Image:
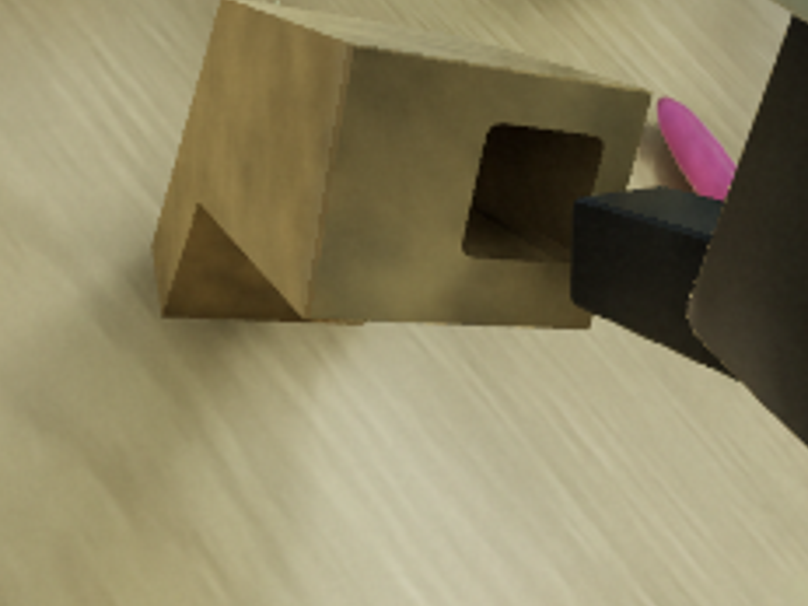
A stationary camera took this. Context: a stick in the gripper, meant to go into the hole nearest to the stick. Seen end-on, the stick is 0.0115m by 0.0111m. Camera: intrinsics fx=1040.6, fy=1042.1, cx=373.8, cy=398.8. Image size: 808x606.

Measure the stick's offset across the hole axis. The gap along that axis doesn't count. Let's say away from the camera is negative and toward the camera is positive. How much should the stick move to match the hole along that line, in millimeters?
+10 mm
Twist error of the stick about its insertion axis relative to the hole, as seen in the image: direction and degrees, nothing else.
counterclockwise 12°
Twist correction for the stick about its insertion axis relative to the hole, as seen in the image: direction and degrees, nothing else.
clockwise 12°
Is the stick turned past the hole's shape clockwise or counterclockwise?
counterclockwise
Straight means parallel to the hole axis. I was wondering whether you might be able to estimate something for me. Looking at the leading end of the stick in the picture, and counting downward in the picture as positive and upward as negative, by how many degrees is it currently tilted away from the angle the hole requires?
+5°
